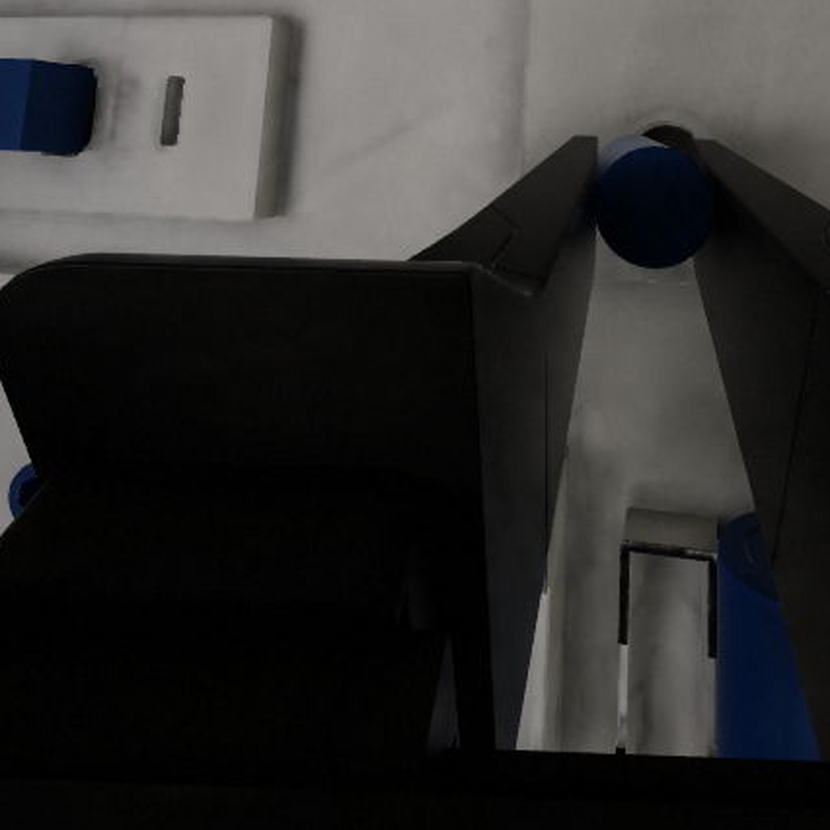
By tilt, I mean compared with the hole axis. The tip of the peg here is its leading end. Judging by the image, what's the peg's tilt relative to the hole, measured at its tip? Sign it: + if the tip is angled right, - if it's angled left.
-8°
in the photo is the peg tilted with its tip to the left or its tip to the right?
left
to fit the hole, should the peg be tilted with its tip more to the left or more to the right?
right
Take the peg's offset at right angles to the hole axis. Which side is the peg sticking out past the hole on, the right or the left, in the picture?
left
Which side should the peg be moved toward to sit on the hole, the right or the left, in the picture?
right
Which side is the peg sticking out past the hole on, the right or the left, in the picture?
left
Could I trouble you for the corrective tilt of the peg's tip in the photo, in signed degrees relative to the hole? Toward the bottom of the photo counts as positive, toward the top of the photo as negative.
+4°
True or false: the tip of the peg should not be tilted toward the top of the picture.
True
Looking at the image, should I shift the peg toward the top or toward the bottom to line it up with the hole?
Shift it toward the top of the image.
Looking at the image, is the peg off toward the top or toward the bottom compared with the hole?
It's off toward the bottom of the image.
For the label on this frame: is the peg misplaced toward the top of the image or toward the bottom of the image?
Bottom
